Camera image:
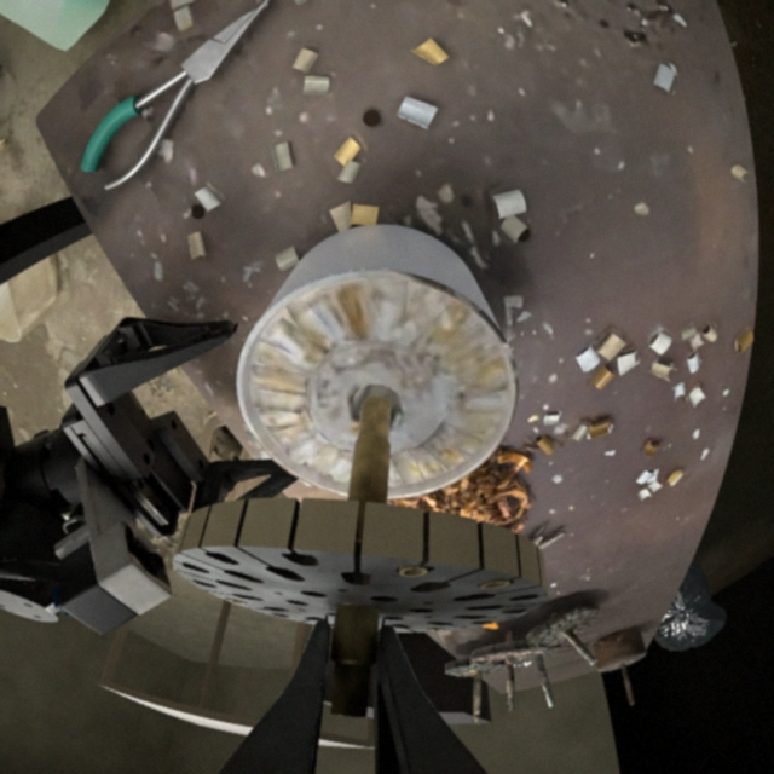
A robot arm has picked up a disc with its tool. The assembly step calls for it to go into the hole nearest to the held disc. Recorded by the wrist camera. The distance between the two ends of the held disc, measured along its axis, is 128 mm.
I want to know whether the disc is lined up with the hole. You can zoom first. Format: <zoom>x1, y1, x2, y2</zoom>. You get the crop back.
<zoom>310, 350, 490, 530</zoom>
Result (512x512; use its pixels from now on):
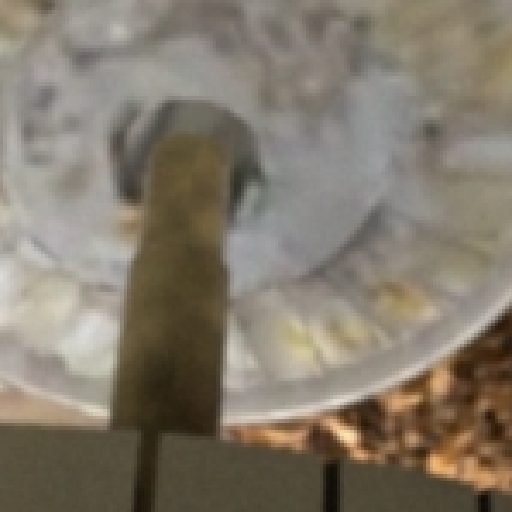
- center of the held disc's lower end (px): [190, 159]
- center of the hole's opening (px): [189, 164]
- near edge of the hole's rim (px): [193, 100]
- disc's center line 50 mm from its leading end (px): [163, 444]
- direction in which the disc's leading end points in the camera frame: [0.06, -0.74, 0.67]
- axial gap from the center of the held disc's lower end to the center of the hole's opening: 2.1 mm
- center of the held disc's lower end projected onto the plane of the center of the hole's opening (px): [190, 151]
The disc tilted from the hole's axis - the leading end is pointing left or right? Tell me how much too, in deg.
right, 2°
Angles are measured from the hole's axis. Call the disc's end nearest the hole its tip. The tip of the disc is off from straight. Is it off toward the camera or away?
toward
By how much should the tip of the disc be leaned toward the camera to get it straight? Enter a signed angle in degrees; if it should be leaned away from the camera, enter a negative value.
-13°
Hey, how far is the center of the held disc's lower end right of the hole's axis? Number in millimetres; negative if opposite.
0.0
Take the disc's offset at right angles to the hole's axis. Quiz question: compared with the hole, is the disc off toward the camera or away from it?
Toward it
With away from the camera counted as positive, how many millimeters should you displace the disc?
2.7 mm
